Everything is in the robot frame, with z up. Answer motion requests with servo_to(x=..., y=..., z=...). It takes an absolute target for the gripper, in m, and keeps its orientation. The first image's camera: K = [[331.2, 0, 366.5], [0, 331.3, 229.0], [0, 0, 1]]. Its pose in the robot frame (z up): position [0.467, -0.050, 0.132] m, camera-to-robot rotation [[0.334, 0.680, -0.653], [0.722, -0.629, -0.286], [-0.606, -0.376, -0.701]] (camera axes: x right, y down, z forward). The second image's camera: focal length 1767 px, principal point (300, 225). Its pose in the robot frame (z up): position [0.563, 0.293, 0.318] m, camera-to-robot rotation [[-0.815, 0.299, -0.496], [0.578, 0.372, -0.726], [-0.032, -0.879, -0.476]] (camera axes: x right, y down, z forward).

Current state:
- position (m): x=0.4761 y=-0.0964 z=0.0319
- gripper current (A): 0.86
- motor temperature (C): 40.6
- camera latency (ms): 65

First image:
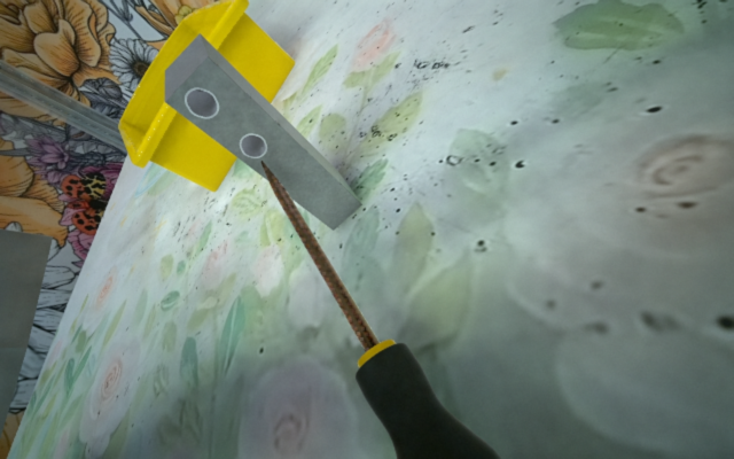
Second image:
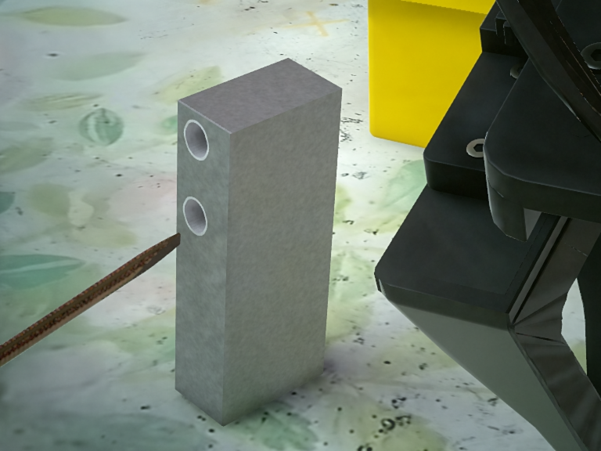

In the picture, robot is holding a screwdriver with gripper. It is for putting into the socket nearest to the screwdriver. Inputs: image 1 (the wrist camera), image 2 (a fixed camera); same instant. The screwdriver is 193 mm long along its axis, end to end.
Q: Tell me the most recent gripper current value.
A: 0.86 A
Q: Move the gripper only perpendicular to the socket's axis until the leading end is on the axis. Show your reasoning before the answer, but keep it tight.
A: Now at x=0.4761 y=-0.0964 z=0.0319
Move by x=-0.0004 y=0.0036 z=0.0074
x: 0.4761 - 0.0004 = 0.4757
y: -0.0964 + 0.0036 = -0.0928
z: 0.0319 + 0.0074 = 0.0393
=> servo_to(x=0.4757, y=-0.0928, z=0.0393)
